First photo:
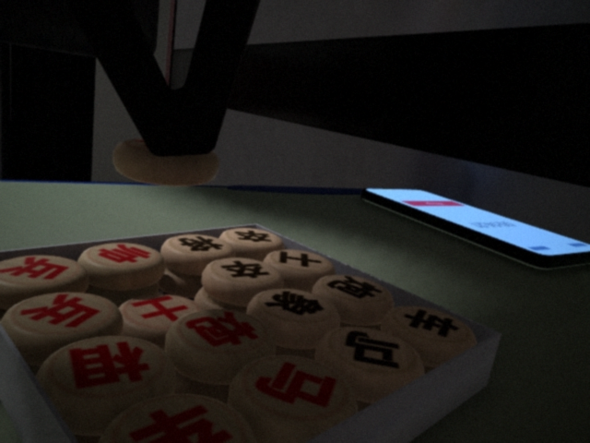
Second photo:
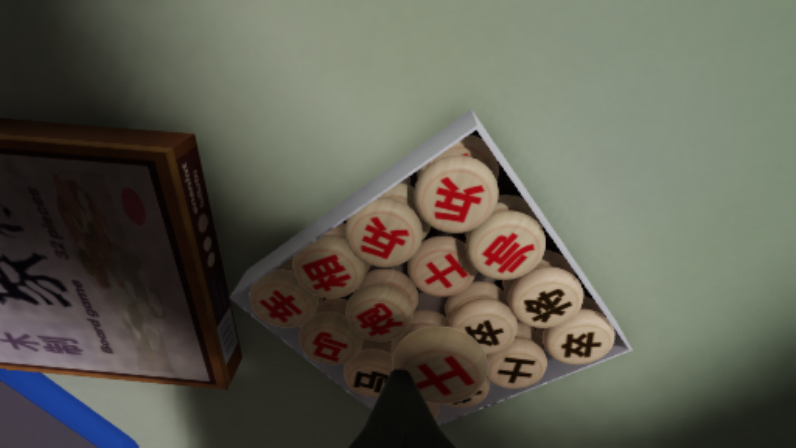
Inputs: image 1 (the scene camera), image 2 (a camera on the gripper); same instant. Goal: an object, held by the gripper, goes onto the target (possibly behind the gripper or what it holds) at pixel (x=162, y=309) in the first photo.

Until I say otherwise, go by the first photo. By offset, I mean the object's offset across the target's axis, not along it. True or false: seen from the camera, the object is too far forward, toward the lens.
True
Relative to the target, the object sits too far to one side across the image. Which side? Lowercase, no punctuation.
left
